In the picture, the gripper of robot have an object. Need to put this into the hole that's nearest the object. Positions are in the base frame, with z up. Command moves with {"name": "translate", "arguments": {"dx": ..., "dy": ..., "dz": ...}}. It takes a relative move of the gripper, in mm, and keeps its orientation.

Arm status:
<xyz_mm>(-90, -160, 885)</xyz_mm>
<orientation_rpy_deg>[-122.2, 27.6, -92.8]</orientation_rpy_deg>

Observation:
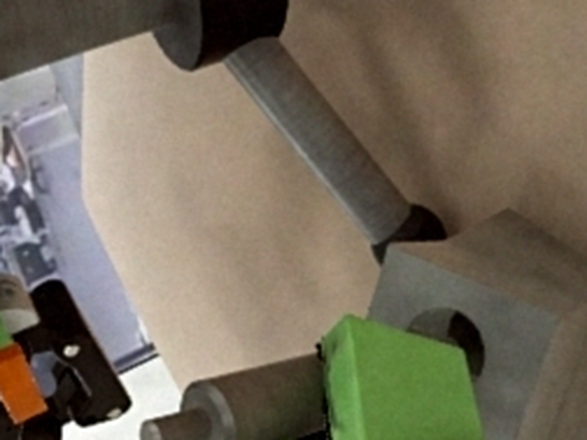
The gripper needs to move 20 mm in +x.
{"name": "translate", "arguments": {"dx": 20, "dy": 0, "dz": 0}}
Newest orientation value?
[-122.2, 27.6, -92.8]
